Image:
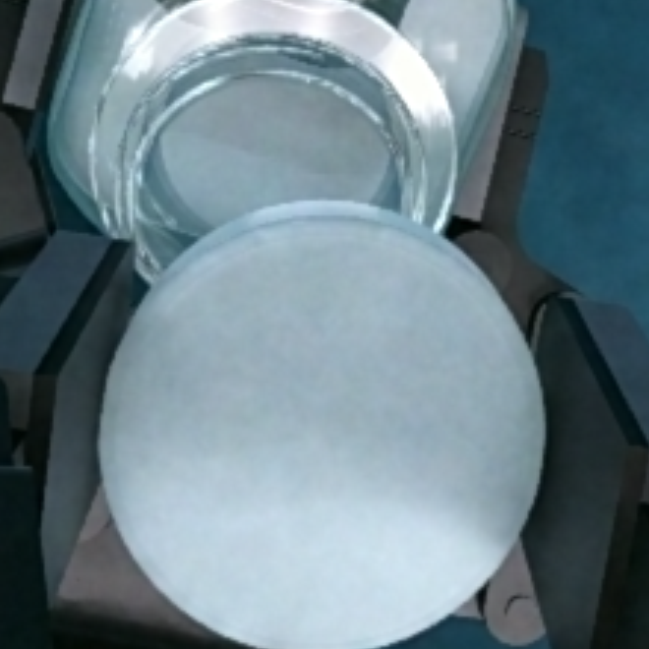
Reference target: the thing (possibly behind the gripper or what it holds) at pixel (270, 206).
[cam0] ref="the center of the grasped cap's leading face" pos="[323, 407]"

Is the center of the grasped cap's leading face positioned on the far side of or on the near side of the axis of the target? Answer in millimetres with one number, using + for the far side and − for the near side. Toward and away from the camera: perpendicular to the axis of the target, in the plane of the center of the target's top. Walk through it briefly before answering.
Leading end at [323, 407], target at [270, 206]
Gap along the axis ≈ 31.8 mm
Pushed straight on, it lands at [324, 267]
Its miss has a component of 58.0 px to the far side
Scale that way ≈ 8.19 px/mm
Offset = 58.0 / 8.19 = 7.1 mm
So: 7.1
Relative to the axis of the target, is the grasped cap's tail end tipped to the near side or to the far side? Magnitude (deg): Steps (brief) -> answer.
If it were straight, the grasped cap would be seen about 30° from end-on
It's seen about 14° from end-on
Its tail end leans 30 - 14 = 16° to the near side, so its leading end points to the far side
So: 16° to the near side
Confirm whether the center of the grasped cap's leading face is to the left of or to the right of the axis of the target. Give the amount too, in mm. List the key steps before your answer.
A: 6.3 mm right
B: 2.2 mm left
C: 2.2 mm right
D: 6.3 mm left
Leading end at [323, 407], target at [270, 206]
Gap along the axis ≈ 31.8 mm
Pushed straight on, it lands at [324, 267]
Its miss has a component of 56.4 px right
Scale that way ≈ 8.91 px/mm
Offset = 56.4 / 8.91 = 6.3 mm
So: A
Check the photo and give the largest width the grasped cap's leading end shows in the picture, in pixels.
421
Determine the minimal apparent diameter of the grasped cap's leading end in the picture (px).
409
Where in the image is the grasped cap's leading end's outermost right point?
[529, 414]
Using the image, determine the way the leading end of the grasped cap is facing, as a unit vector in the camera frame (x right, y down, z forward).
[-0.09, -0.05, 0.99]
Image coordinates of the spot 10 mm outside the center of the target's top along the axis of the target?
[267, 242]
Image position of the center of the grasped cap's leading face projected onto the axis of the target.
[257, 336]
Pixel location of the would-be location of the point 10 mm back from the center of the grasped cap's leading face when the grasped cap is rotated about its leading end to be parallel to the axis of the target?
[322, 465]
